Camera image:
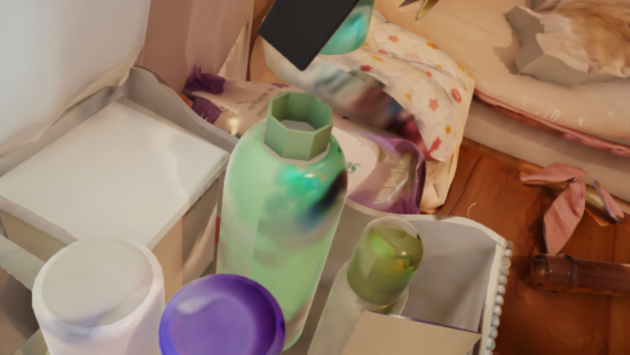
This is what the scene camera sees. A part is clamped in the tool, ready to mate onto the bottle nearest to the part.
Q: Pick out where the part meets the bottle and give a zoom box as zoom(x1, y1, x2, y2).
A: zoom(200, 0, 430, 230)
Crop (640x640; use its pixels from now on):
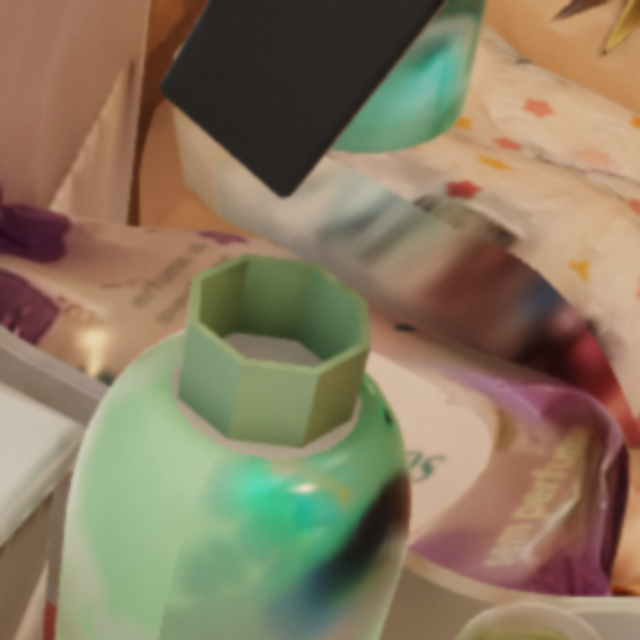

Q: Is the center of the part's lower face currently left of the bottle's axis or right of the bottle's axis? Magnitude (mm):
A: Right, 2.5 mm

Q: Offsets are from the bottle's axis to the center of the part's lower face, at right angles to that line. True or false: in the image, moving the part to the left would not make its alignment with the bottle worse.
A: True

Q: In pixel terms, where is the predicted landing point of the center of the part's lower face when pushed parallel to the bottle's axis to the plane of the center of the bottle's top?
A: x=310, y=253

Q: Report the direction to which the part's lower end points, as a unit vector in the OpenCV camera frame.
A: [-0.10, 0.67, 0.74]

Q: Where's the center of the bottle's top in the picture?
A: x=280, y=310

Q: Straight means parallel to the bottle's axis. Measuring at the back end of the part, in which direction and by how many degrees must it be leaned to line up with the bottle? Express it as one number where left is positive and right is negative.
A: -4°

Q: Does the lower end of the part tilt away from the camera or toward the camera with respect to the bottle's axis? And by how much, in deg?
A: Away, 4 degrees

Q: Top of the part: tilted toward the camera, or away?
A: Toward

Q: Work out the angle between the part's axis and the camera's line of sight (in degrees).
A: 58 degrees

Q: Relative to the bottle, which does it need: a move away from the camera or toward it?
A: toward

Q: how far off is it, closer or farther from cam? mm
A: farther, 15.6 mm

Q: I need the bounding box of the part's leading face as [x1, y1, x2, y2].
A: [226, 20, 465, 155]

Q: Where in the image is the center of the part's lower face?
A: x=346, y=84

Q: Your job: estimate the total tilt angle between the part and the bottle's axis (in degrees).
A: 6 degrees
